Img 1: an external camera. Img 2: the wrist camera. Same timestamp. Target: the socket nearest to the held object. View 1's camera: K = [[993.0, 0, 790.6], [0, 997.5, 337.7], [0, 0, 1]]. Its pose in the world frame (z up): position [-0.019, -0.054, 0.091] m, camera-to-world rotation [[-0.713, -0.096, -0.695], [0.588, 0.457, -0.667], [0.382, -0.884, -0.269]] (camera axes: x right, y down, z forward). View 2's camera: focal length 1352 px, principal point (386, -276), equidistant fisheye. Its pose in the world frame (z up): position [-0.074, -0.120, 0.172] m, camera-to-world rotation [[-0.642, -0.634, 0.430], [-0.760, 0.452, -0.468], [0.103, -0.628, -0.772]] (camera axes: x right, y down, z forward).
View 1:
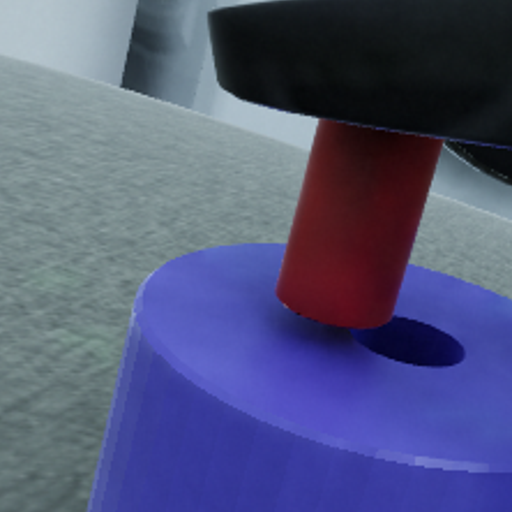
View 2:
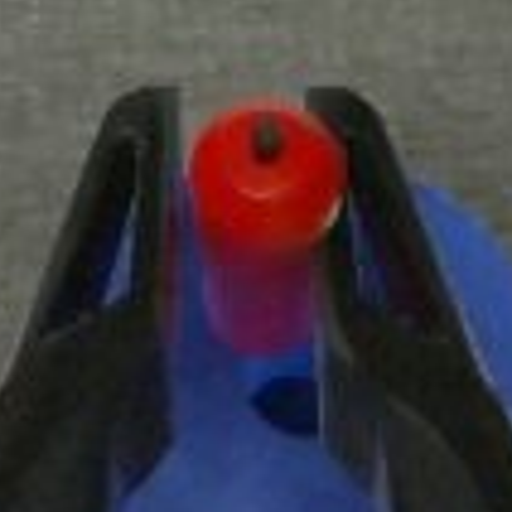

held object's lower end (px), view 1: (334, 305)
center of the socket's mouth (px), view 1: (408, 340)
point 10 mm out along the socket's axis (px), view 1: (438, 245)
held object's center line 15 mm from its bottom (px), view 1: (376, 151)
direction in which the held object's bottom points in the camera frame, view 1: [-0.38, 0.88, 0.28]
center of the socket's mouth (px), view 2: (306, 378)
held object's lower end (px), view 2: (263, 305)
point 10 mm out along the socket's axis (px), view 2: (312, 355)
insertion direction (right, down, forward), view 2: [-0.10, 0.63, 0.77]
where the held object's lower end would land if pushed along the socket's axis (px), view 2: (262, 311)
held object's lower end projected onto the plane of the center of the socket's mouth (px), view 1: (327, 328)
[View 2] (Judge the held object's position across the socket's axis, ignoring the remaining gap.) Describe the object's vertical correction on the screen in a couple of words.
Move it down
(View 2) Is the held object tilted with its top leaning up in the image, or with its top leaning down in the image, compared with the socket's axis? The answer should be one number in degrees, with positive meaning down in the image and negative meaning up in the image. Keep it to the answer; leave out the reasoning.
0
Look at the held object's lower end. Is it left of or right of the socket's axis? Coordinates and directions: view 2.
left
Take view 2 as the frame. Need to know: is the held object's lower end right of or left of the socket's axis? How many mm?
left, 4.1 mm
